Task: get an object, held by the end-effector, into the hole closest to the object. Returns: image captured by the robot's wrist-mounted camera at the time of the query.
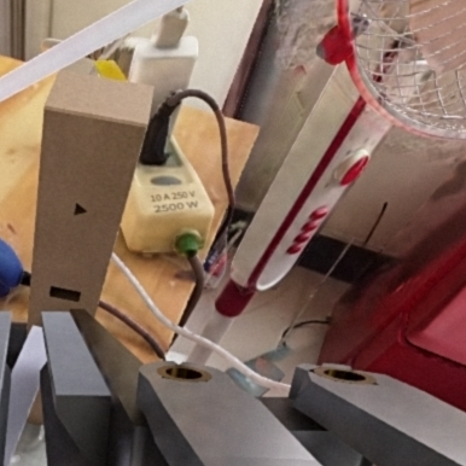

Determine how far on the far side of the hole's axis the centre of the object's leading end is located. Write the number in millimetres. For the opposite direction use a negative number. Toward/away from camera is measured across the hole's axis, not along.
-4
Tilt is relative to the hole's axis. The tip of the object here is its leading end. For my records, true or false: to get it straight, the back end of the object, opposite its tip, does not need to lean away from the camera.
False
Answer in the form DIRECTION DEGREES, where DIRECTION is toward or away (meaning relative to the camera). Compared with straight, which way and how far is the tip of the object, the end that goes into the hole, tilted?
away 3.9
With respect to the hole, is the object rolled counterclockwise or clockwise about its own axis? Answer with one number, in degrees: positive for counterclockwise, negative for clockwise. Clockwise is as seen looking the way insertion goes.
1.8
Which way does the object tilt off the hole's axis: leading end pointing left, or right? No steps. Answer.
right
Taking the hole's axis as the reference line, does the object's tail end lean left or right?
left
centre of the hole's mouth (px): (64, 294)
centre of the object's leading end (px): (45, 331)
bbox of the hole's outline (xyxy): [48, 285, 81, 302]
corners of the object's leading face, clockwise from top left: (32, 324), (59, 332), (58, 338), (32, 331)
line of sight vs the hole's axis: 46.0°
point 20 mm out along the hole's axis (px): (52, 340)
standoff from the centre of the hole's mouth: 21 mm
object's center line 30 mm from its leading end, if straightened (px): (23, 416)
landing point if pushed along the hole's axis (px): (58, 283)
